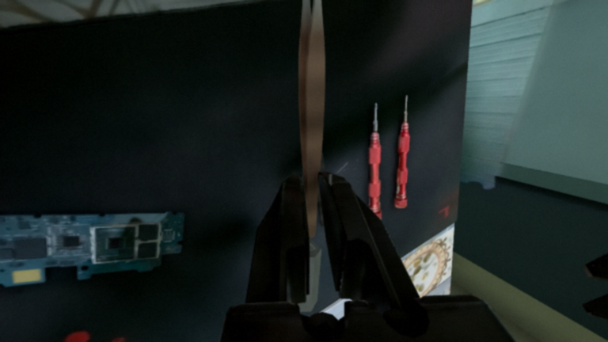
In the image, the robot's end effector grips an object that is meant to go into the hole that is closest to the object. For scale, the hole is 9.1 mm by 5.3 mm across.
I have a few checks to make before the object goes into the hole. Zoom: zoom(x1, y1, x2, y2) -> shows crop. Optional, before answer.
zoom(240, 180, 340, 280)
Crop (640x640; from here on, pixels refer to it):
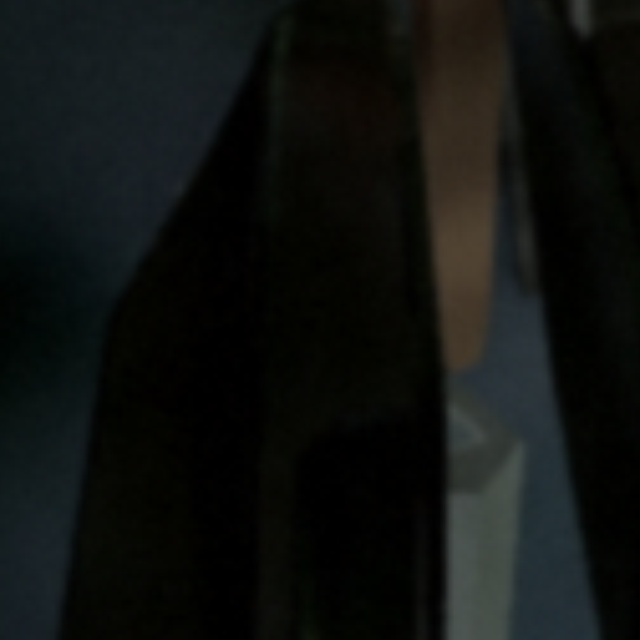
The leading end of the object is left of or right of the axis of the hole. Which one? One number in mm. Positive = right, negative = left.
2.7
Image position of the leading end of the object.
(458, 359)
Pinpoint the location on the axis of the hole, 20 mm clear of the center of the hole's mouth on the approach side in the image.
(436, 254)
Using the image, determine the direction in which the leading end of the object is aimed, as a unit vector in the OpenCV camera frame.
[0.02, 0.89, 0.46]
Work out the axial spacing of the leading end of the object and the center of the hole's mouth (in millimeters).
10.7 mm
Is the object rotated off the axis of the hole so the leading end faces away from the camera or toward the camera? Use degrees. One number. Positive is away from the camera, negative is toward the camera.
12
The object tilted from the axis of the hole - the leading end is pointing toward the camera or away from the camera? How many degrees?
Away, 12°
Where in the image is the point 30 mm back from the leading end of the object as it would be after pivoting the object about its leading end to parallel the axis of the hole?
(479, 60)
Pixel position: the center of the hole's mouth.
(425, 437)
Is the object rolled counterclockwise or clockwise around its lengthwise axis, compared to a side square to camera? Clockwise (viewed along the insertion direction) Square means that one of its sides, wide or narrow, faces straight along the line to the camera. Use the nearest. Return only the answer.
Counterclockwise
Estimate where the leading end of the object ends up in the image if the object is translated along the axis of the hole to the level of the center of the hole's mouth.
(452, 456)
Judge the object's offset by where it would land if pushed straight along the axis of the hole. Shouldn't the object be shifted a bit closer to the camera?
No
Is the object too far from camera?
No
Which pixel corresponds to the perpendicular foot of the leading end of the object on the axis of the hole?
(431, 341)
